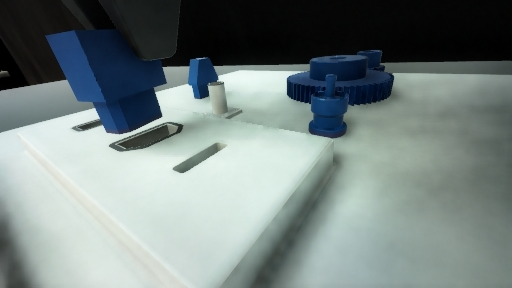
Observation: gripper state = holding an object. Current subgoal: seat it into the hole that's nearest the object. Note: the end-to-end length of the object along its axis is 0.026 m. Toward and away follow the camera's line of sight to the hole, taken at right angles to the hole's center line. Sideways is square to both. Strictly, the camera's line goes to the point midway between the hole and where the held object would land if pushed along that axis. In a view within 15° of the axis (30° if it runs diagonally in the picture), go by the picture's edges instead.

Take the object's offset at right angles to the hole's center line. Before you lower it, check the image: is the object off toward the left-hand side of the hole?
Yes

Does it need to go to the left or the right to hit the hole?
right
